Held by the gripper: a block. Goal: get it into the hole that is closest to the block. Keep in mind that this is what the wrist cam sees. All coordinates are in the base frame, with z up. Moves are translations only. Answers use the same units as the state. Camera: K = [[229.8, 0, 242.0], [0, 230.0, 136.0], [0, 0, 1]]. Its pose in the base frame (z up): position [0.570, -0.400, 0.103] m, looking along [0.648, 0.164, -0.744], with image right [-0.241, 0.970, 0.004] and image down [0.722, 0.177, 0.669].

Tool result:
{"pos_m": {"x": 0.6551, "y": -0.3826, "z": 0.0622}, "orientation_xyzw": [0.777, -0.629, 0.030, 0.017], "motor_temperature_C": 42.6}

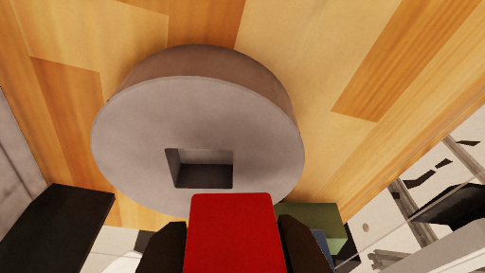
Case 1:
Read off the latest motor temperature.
42.6 C
